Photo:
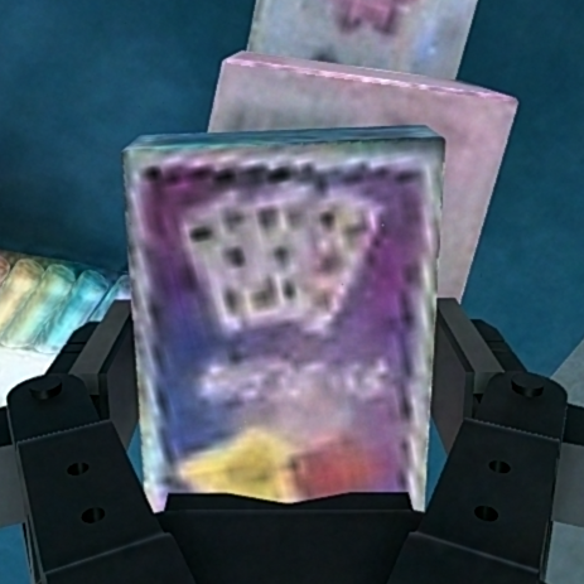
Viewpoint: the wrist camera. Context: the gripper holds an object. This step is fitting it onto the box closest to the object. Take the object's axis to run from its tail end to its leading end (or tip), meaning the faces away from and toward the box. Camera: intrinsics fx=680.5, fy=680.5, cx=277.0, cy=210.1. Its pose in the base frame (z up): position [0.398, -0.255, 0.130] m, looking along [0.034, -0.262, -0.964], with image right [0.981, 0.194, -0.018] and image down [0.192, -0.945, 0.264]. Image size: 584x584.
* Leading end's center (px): [283, 329]
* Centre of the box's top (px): [316, 284]
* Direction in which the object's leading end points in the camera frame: [0.00, -0.25, 0.97]
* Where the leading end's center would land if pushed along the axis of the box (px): [283, 324]
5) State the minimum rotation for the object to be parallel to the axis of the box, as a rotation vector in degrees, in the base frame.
[1, -1, 0]
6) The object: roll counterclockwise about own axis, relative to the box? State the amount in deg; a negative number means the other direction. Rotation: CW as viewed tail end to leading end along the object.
11
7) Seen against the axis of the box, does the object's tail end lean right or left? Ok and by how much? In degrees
Right, 1°
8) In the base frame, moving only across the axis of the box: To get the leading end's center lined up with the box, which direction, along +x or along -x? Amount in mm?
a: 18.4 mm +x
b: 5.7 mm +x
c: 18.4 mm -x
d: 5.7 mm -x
b
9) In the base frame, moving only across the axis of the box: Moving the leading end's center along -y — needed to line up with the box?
No
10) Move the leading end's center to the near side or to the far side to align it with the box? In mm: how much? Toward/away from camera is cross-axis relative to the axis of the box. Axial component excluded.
Near side, 9.6 mm
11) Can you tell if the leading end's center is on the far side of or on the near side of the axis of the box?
Far side
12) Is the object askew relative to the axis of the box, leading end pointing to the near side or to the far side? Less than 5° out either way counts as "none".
none
